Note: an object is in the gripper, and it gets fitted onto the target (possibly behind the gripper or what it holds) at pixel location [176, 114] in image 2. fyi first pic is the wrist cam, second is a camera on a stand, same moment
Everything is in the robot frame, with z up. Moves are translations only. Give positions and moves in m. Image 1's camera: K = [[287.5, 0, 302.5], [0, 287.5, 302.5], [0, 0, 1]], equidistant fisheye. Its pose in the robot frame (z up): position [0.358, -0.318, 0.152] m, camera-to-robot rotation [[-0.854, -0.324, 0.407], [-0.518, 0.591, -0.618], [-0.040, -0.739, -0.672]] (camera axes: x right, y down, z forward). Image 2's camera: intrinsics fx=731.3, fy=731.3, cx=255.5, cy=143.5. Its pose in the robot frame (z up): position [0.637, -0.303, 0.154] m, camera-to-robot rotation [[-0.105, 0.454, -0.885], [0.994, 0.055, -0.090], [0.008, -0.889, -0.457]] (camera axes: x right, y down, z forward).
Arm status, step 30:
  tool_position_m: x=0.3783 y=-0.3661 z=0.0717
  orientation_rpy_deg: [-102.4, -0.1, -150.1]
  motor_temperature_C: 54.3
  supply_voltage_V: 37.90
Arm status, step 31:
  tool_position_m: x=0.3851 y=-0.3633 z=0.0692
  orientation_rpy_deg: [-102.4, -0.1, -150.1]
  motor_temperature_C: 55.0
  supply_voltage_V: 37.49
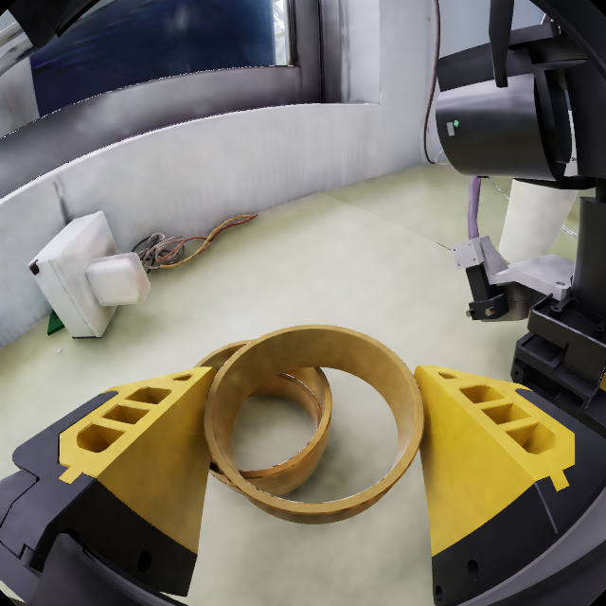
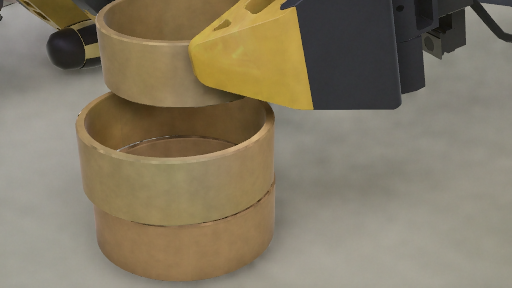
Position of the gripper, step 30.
x=0.3783 y=-0.3661 z=0.0717
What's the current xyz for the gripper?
x=0.3851 y=-0.3633 z=0.0692
